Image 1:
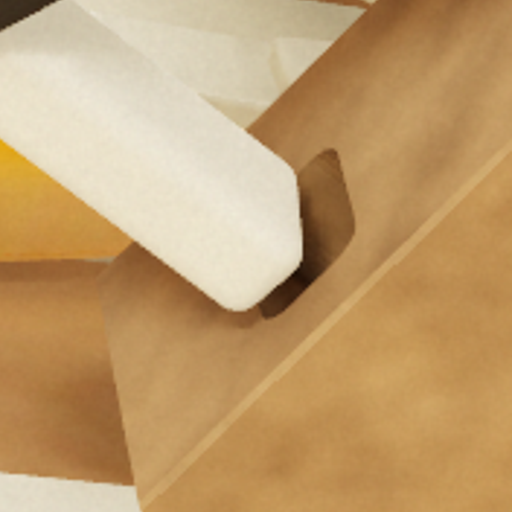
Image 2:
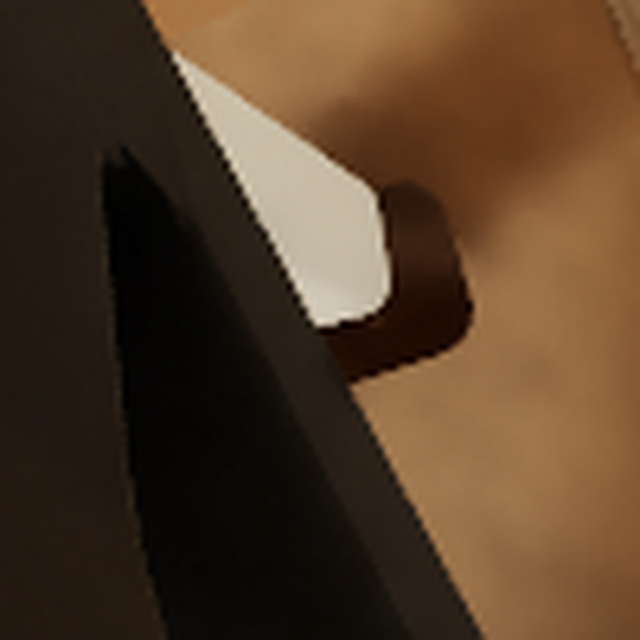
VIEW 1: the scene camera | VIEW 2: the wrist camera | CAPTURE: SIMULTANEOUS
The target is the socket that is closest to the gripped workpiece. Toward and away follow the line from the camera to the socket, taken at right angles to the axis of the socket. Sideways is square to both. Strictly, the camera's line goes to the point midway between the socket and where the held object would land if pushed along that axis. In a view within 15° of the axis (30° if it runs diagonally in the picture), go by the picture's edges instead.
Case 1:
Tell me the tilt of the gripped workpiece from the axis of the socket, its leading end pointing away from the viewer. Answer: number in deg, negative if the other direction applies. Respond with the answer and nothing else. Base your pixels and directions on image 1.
1
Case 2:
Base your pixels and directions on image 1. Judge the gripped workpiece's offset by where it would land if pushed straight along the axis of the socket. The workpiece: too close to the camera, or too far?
Too close
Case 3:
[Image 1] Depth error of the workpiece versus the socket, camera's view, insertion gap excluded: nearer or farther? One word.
nearer
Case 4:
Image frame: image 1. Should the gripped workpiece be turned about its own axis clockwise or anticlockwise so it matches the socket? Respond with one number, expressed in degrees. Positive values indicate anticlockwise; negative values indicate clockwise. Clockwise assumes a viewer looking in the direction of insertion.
6
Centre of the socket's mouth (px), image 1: [299, 233]
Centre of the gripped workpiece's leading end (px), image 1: [273, 248]
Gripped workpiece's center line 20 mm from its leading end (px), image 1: [62, 88]
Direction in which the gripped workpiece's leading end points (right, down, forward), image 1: [0.69, 0.58, 0.44]
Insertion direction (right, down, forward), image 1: [0.70, 0.57, 0.43]
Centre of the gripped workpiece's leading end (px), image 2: [292, 272]
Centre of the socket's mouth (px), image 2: [336, 295]
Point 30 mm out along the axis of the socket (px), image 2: [35, 112]
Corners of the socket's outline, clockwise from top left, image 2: [203, 256], [431, 168], [485, 339], [241, 421]
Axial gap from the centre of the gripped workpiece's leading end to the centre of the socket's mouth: 1.4 mm
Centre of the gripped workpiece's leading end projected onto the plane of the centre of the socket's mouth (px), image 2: [303, 278]
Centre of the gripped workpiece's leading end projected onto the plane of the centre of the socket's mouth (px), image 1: [287, 258]
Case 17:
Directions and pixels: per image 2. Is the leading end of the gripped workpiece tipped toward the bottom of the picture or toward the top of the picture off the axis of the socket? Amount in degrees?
Up, 1 degree
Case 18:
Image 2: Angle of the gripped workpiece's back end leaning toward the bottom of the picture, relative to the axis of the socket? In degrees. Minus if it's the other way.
1
